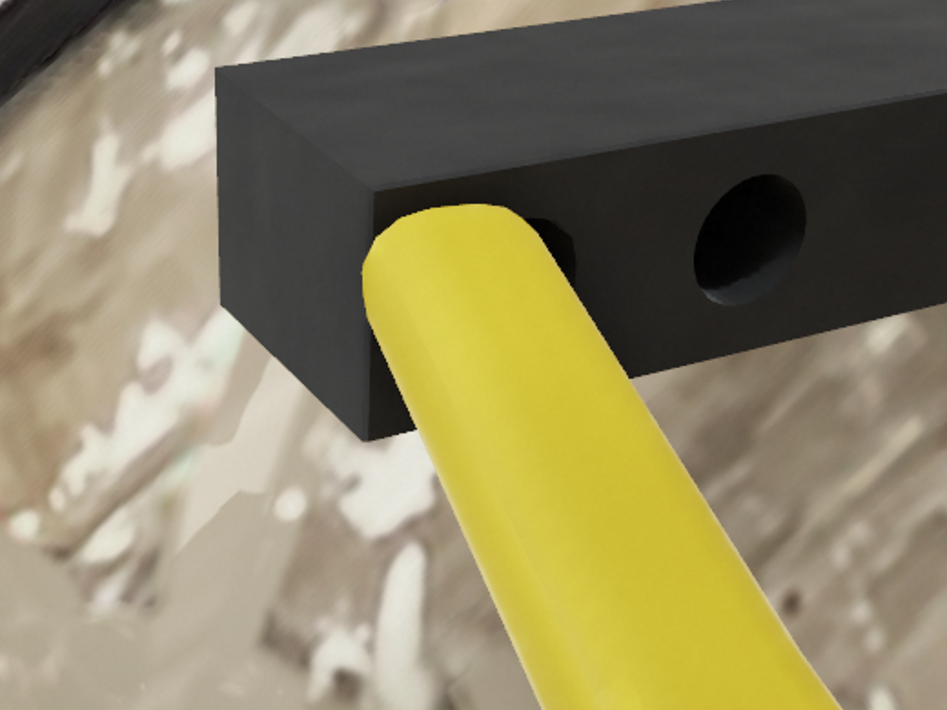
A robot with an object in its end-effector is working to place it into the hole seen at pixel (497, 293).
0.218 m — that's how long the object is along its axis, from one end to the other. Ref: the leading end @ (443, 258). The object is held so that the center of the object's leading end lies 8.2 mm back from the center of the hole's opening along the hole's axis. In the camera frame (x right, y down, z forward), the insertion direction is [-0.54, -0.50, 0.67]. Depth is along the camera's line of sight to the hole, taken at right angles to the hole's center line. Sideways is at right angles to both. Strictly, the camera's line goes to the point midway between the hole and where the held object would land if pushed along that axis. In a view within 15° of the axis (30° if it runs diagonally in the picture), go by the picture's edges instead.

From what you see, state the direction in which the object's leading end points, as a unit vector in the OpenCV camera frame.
[-0.37, -0.74, 0.57]

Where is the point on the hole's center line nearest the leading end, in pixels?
(546, 331)

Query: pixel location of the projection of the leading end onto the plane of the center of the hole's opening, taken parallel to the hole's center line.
(395, 220)

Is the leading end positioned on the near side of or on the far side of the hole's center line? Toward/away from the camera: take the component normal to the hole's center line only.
Near side

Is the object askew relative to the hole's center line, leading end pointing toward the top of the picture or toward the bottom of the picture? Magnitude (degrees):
17° up
